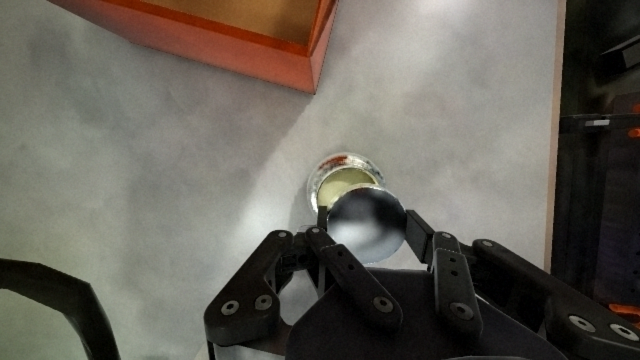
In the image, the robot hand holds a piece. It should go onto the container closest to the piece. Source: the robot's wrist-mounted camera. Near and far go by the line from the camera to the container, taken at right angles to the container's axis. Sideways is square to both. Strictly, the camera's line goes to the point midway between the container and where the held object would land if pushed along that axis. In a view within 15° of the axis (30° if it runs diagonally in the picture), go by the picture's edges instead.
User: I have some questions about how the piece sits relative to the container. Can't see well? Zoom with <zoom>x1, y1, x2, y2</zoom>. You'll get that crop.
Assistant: <zoom>300, 130, 480, 310</zoom>
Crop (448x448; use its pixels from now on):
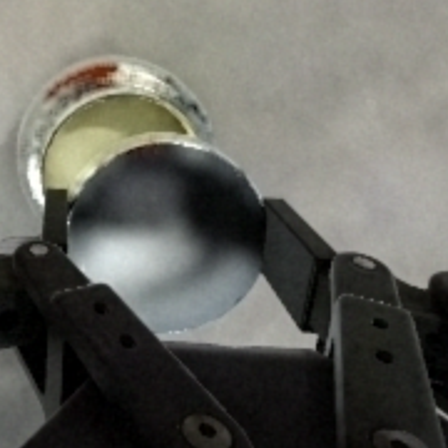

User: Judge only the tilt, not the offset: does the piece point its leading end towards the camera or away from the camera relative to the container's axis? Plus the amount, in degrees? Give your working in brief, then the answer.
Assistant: If it were straight, the piece would be seen about 24° from end-on
It's seen about 24° from end-on
Its back end leans 24 - 24 = 0°
Final answer: 0 degrees

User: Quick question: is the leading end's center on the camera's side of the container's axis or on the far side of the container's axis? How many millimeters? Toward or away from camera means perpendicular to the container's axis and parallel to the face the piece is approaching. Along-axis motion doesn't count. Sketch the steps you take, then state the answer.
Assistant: Leading end at (158, 225), container at (124, 176)
Gap along the axis ≈ 11.4 mm
Pushed straight on, it lands at (151, 213)
Its miss has a component of 44.8 px away from the camera
Scale that way ≈ 2.74 px/mm
Offset = 44.8 / 2.74 = 16.4 mm
Final answer: 16.4 mm to the far side
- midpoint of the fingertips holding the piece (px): (159, 214)
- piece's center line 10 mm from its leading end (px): (163, 237)
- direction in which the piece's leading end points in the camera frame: [0.03, -0.18, 0.98]
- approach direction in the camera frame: [0.01, -0.17, 0.99]
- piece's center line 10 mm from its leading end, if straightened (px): (164, 237)
